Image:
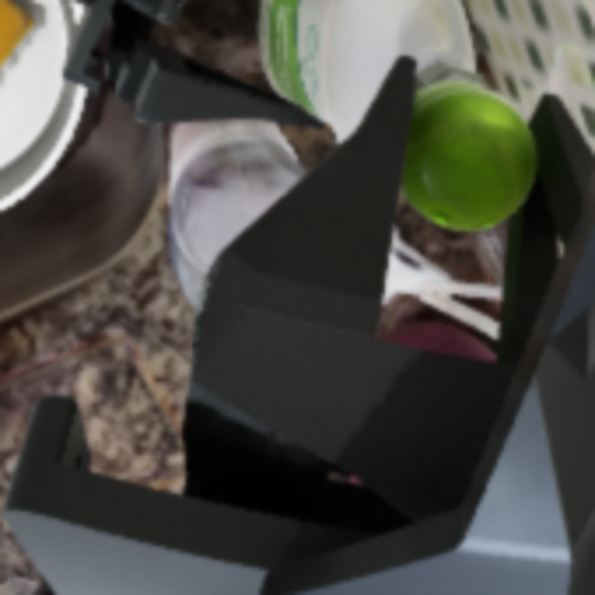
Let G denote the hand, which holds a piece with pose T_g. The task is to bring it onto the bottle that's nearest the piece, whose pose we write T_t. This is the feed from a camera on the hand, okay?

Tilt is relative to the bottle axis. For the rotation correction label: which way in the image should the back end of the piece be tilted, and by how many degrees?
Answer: Right, 12°
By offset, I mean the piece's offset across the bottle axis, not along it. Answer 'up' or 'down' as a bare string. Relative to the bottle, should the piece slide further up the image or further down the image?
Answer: down
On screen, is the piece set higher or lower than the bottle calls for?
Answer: higher
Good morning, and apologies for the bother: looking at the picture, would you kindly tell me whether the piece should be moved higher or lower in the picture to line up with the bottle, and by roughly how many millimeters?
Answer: Lower, by 2.9 mm
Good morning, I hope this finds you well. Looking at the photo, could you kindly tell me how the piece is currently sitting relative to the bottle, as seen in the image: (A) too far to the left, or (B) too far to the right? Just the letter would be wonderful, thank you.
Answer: A
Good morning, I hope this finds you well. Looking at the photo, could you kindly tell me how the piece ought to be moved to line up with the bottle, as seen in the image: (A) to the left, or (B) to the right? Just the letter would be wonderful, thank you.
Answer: B
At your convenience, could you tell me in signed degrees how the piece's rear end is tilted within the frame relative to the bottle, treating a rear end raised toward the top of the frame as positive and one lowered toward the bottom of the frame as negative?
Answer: +6°
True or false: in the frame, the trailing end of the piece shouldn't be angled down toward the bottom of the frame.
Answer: False
